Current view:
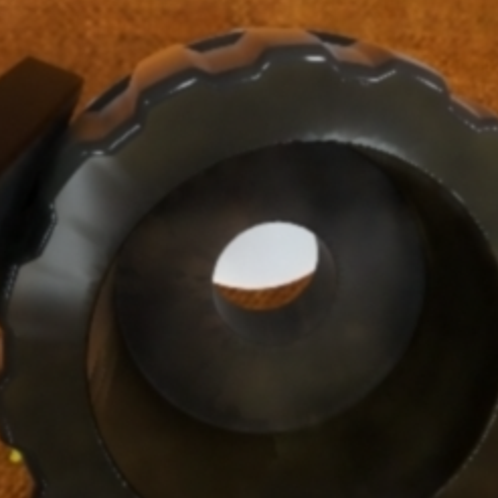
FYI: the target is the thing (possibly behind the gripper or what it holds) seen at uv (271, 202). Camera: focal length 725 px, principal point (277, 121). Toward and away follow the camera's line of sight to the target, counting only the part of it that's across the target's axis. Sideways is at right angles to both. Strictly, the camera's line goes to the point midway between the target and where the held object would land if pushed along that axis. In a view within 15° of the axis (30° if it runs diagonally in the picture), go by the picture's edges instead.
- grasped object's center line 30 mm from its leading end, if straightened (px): (307, 354)
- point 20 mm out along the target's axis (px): (298, 247)
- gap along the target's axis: 3.3 mm
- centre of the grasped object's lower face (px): (261, 253)
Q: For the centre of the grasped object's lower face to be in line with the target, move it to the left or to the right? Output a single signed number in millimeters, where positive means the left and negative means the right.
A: -4.4
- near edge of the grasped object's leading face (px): (155, 52)
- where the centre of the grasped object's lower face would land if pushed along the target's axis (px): (258, 246)
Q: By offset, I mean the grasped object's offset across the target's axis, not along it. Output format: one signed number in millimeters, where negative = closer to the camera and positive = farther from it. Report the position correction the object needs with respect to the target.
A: -4.8
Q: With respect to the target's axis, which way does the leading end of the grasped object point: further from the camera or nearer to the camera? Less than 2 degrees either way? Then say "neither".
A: neither
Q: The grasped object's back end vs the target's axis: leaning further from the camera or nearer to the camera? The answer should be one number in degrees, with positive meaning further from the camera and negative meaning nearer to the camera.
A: -1
